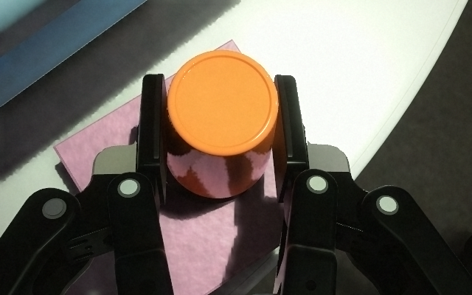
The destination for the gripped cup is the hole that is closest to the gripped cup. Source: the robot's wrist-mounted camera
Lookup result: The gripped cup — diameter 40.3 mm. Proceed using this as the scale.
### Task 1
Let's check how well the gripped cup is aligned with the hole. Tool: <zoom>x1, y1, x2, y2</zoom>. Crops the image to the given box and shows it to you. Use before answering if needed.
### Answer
<zoom>110, 20, 320, 230</zoom>
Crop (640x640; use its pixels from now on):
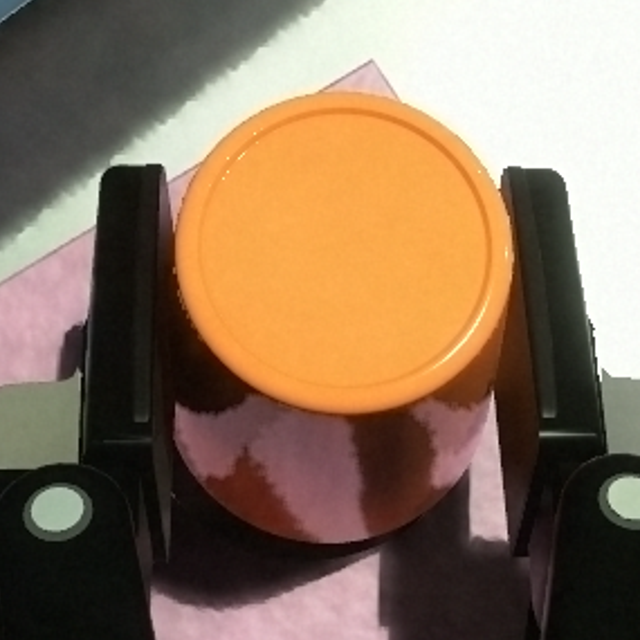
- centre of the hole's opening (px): (308, 387)
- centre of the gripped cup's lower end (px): (327, 381)
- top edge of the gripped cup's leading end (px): (328, 225)
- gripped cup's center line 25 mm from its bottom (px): (334, 328)
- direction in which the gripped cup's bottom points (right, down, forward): [-0.07, 0.22, 0.97]
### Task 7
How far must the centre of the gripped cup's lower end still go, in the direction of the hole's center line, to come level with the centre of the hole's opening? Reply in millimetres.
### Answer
Unclear when looking along the axis: probably 0 to 12 mm. A look from the side would help.
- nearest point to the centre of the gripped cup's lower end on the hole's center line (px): (309, 378)
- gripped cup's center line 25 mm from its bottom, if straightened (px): (333, 345)
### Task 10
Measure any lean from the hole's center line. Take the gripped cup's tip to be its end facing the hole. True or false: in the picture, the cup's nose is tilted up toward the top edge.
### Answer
False
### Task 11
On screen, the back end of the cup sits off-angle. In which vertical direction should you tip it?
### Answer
Down
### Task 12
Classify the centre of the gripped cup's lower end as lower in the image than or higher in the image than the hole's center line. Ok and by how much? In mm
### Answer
lower, 0.3 mm
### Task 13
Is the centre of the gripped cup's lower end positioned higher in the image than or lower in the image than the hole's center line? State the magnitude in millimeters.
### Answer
lower, 0.3 mm
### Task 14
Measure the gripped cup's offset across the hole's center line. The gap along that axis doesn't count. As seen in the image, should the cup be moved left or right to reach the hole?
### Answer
Left
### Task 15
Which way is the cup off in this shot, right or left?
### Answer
It's off to the right.
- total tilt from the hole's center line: 4°
